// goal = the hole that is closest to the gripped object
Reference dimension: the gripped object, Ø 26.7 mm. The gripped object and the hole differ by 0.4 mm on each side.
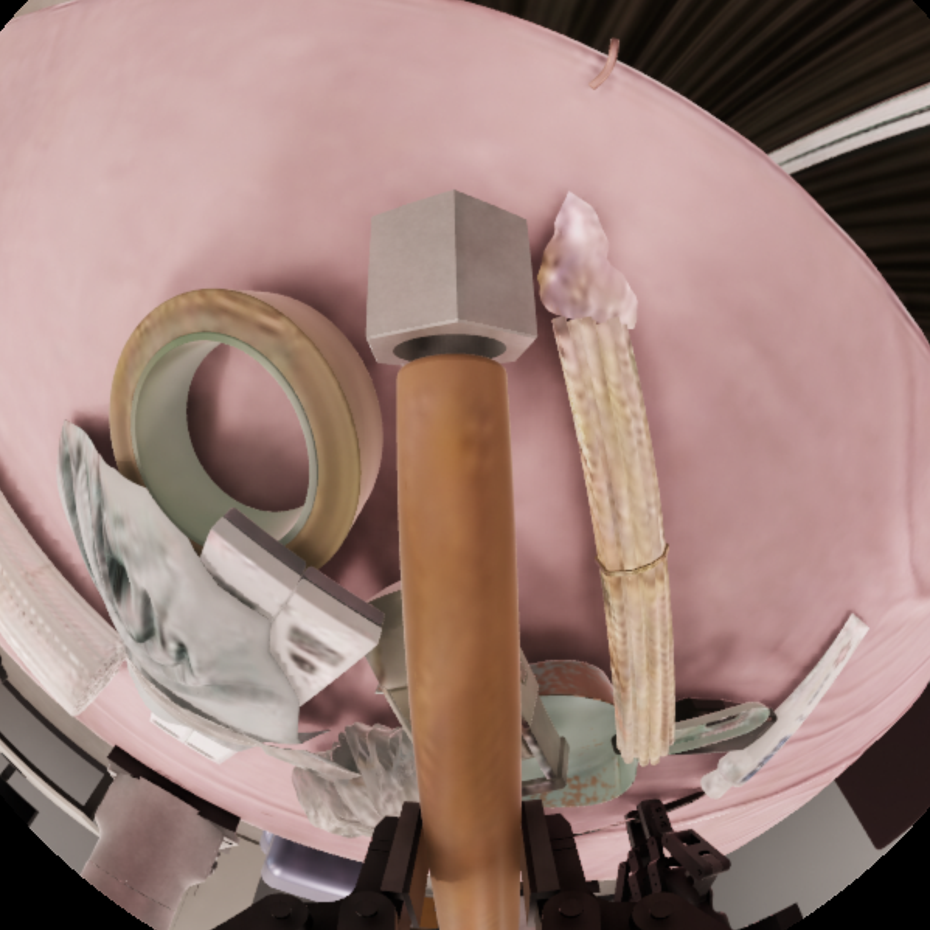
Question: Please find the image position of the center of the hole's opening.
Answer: (449, 351)

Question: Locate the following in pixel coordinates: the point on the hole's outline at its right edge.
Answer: (506, 349)

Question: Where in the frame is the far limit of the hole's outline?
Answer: (450, 364)

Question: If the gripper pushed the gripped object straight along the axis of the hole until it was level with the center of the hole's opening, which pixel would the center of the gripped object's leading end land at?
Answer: (451, 353)

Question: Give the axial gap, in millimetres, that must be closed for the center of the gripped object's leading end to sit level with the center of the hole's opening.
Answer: 4.4 mm

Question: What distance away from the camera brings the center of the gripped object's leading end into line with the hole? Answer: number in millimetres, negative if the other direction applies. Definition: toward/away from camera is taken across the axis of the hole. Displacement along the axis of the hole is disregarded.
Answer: -2.0

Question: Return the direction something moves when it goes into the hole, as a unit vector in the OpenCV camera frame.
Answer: [-0.04, -0.99, 0.12]

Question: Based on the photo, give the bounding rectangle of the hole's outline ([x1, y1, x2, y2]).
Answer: [393, 334, 506, 364]

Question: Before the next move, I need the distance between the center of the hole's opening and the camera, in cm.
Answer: 10.1 cm

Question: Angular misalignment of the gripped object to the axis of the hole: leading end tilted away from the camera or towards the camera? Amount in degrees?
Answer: 6° away

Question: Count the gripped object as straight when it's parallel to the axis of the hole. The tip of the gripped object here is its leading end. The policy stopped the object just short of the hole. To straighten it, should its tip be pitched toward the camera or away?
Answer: Its tip should be pitched toward the camera.

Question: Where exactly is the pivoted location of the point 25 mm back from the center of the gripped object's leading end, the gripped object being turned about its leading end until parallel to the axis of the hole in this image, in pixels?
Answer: (454, 473)

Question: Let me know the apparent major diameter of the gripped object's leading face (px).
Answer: 109

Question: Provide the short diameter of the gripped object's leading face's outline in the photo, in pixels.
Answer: 35

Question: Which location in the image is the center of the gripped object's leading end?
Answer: (451, 370)

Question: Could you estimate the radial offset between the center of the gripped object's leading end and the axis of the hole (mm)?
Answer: 2.0

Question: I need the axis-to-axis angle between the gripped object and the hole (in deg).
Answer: 6
